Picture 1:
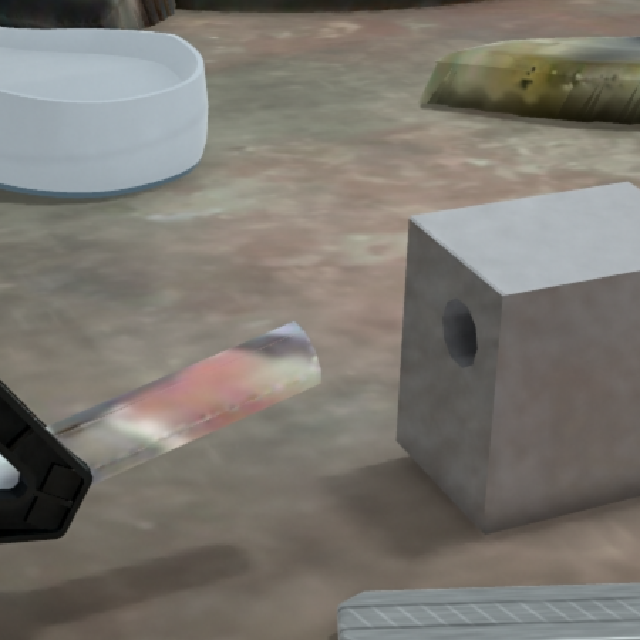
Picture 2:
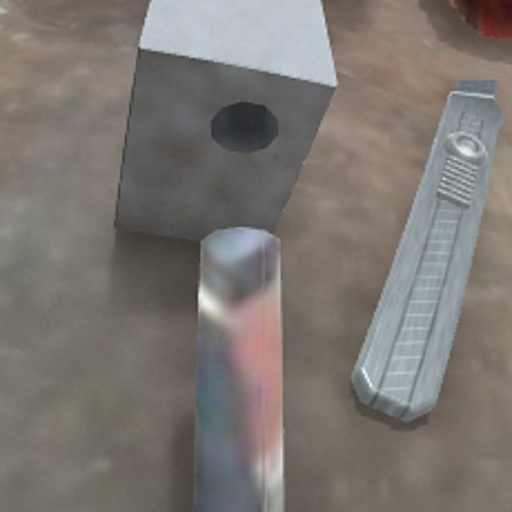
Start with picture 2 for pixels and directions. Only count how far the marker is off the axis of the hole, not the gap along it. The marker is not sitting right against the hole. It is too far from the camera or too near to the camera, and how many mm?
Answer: Too near to the camera, by 1.7 mm.

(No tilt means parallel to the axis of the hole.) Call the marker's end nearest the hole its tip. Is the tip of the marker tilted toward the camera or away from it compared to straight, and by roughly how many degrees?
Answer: Toward the camera, 13°

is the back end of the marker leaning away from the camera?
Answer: yes

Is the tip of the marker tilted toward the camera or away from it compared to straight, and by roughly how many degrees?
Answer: Toward the camera, 13°
